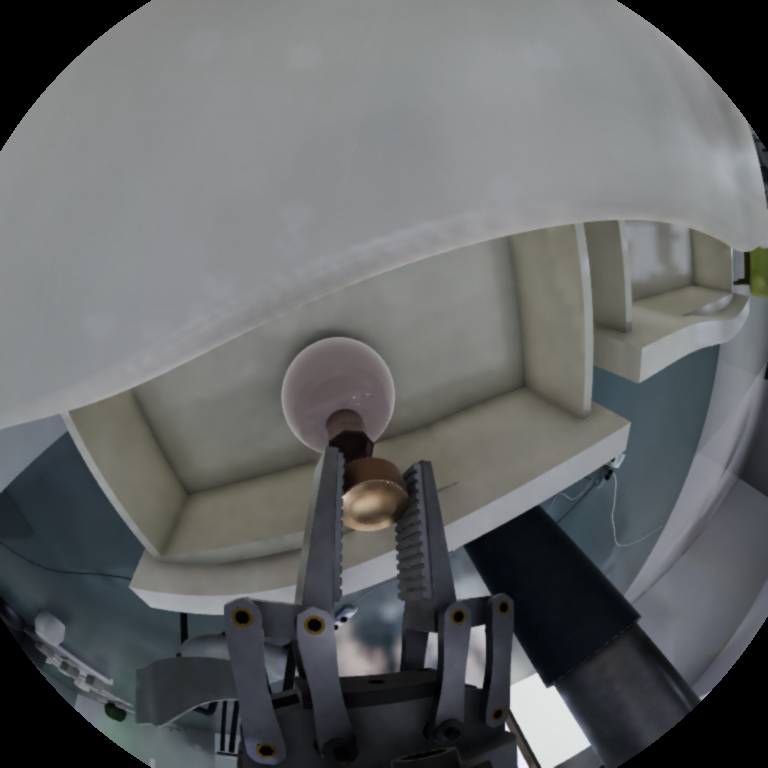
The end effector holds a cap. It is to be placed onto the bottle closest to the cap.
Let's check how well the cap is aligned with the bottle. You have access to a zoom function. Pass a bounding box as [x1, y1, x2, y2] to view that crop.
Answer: [300, 390, 440, 530]
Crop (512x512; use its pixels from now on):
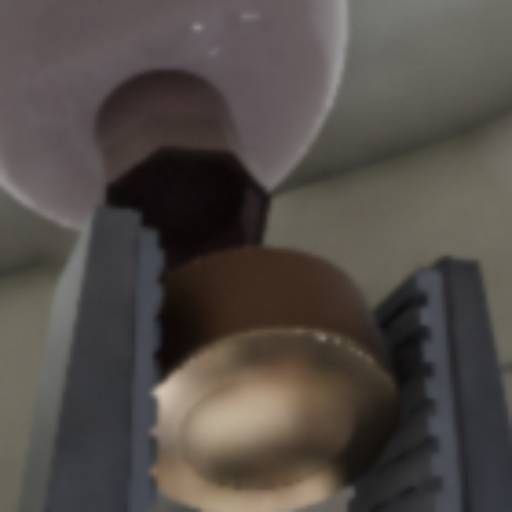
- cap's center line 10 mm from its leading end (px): x=262, y=404
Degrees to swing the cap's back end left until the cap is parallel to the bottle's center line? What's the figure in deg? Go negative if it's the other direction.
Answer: -3
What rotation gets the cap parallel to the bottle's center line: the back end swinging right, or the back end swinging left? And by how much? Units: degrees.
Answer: right, 3 degrees
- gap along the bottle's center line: 26.8 mm
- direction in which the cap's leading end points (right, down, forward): [-0.19, -0.42, 0.89]
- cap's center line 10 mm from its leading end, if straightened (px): x=264, y=397
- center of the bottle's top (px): x=185, y=222
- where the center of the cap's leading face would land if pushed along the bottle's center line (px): x=214, y=224
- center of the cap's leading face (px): x=248, y=342
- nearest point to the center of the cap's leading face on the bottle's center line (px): x=214, y=341
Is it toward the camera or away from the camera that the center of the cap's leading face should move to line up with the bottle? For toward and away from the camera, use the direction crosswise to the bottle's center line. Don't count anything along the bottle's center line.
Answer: toward
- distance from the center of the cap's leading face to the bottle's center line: 4.0 mm
